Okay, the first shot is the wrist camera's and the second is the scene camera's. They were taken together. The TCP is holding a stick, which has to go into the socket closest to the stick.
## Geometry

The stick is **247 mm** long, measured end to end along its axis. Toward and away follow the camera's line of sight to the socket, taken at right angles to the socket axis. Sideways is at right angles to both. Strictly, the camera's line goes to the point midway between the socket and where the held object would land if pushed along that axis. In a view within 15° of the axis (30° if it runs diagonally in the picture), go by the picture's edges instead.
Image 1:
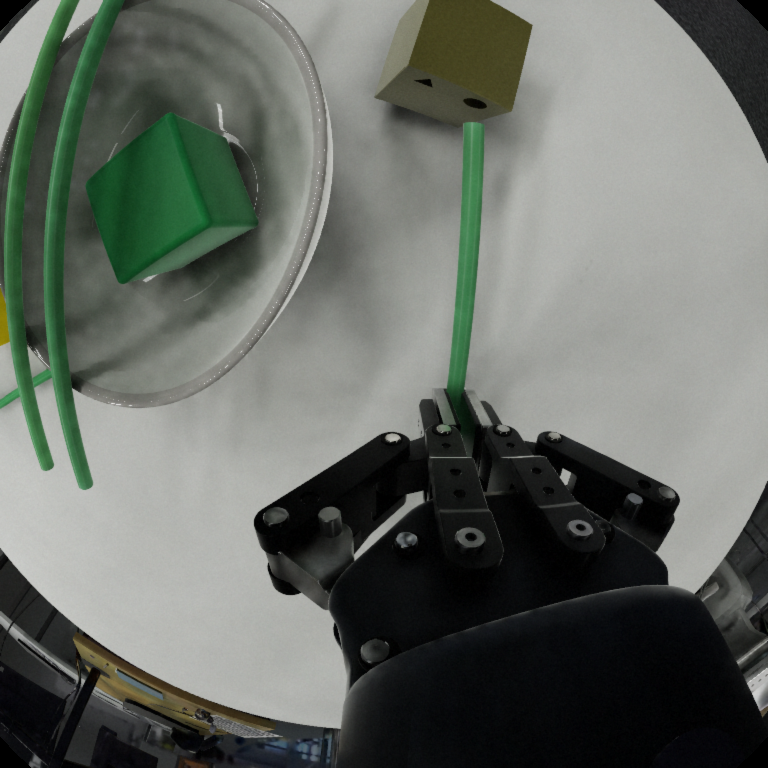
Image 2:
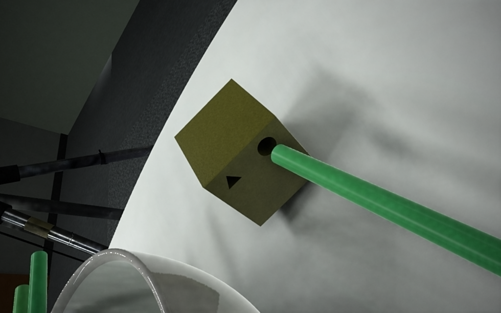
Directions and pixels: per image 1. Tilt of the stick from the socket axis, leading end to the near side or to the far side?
near side
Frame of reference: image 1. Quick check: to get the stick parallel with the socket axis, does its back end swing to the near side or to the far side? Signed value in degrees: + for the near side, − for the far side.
+7
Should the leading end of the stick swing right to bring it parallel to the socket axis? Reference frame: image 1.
yes
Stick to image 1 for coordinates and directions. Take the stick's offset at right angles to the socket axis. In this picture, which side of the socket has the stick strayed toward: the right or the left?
It has strayed toward the right.
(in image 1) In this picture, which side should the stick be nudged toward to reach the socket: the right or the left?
It should be nudged toward the left.
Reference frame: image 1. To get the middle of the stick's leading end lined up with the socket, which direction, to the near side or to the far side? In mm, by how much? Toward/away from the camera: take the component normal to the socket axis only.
0.5 mm to the far side
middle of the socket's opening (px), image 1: x=475, y=103
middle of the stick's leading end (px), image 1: x=474, y=124
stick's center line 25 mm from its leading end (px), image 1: x=471, y=186
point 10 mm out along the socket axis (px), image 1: x=469, y=125
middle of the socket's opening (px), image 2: x=267, y=146
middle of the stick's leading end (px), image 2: x=278, y=153
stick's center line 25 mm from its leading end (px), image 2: x=326, y=176
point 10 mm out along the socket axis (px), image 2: x=278, y=158
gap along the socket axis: 9.2 mm
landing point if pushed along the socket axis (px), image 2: x=267, y=142
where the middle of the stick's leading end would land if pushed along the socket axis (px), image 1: x=479, y=104
